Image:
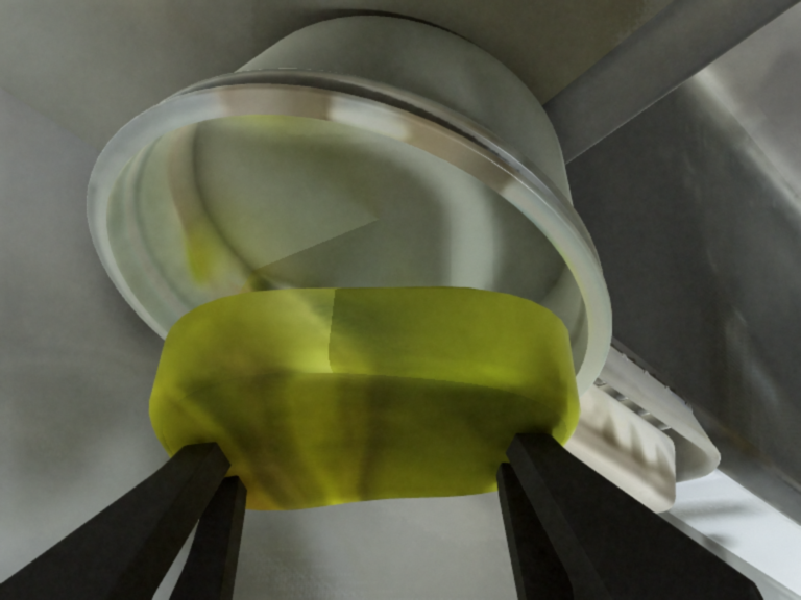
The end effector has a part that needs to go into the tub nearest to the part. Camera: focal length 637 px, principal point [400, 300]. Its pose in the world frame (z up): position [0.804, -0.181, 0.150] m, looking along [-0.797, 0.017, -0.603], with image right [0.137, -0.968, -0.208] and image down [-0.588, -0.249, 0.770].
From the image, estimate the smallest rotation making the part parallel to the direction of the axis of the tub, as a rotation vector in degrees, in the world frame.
[-15, 3, 0]
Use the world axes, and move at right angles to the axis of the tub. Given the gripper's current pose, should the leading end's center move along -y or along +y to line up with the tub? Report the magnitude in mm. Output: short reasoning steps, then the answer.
Move right ≈ -10.5 mm, along [-0.08, -1.00, 0.00]
Move to the far side ≈ 3.3 mm, along [-1.00, 0.08, 0.00]
y: -10.5 × -1.0 + 3.3 × 0.08 = 10.8 mm
So: 10.8 mm +y
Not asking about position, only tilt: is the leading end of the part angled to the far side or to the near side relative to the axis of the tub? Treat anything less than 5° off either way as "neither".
neither
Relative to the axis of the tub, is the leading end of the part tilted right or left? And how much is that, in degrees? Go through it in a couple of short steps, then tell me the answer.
Leading end at [368, 379]
20 mm back along its center line: [370, 463]
If it were straight, that would be at [345, 459]
The difference has a component of 25.2 px right
At about 4.67 px/mm, that's 25.2 / 4.67 = 5.4 mm
Its tail end leans asin(5.4 / 20) = 16° that way, so its leading end points left
So: 16° left
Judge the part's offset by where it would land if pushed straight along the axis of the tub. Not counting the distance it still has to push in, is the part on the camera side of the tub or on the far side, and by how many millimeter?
On the camera side, 3.3 mm.
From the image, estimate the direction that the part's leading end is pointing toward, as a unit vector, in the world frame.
[0.05, 0.27, -0.96]
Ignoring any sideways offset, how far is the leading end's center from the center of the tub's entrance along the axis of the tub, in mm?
17.4 mm
